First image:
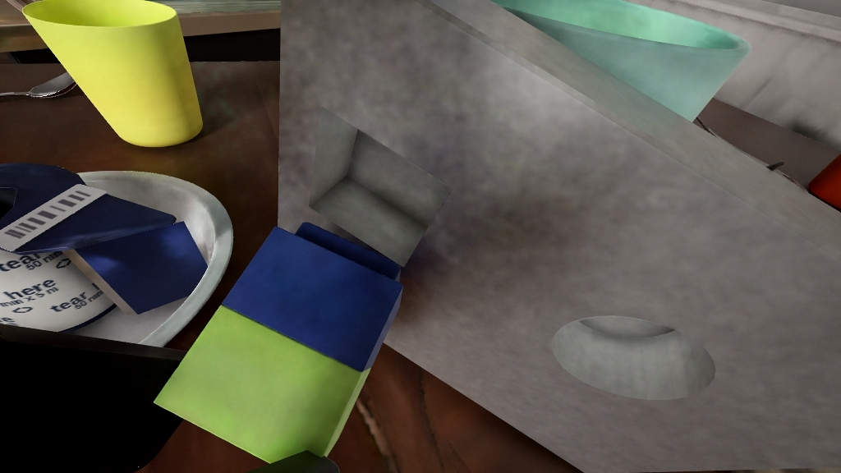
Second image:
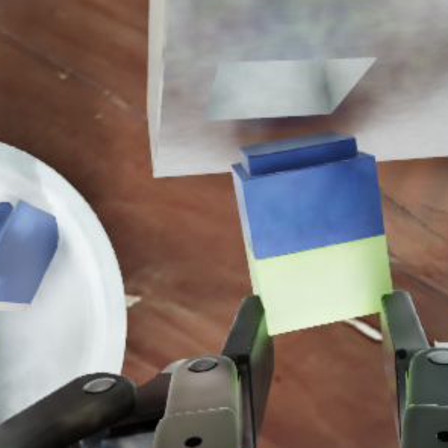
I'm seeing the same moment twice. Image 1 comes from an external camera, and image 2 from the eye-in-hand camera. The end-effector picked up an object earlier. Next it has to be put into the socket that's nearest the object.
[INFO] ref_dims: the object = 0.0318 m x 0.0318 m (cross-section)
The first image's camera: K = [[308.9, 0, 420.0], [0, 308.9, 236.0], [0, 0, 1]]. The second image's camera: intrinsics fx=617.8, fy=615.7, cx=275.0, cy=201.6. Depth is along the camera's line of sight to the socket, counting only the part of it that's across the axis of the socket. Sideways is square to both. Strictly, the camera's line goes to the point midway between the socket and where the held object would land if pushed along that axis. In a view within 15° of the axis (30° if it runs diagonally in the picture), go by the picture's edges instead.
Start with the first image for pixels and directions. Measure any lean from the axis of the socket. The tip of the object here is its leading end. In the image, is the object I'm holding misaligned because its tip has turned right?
No
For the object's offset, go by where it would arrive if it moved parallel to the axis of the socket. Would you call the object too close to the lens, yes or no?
No
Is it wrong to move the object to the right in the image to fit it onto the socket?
Yes
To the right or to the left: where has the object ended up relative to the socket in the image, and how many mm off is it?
To the right, 7.9 mm
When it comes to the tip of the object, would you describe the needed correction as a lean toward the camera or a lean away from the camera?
Away
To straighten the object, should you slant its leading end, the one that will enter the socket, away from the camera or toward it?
away
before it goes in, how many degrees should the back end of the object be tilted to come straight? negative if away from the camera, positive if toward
+19°
